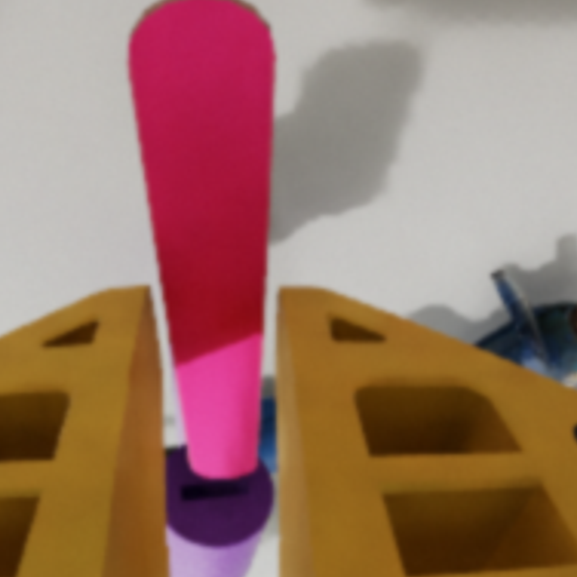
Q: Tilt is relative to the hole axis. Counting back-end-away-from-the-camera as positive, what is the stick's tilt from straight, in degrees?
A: -2 degrees
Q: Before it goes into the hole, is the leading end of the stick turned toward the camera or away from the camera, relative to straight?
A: away
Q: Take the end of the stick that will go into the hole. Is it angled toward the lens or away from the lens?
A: Away from the lens
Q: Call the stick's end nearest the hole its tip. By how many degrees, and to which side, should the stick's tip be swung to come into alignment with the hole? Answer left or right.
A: 5 degrees, left
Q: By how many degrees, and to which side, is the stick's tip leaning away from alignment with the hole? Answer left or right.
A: 5 degrees, right
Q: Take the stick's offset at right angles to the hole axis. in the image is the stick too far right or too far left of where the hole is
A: too far right
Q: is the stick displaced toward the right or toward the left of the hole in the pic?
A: toward the right
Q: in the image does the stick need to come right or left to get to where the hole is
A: left
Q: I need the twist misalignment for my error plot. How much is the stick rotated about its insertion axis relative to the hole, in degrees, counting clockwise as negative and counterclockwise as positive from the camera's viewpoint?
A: -6°
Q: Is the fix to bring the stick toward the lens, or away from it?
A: Away from the lens, 1.5 mm.
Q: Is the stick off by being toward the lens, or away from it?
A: Toward the lens, 1.5 mm.
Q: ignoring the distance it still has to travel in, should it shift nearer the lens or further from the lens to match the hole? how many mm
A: further from the lens, 1.5 mm
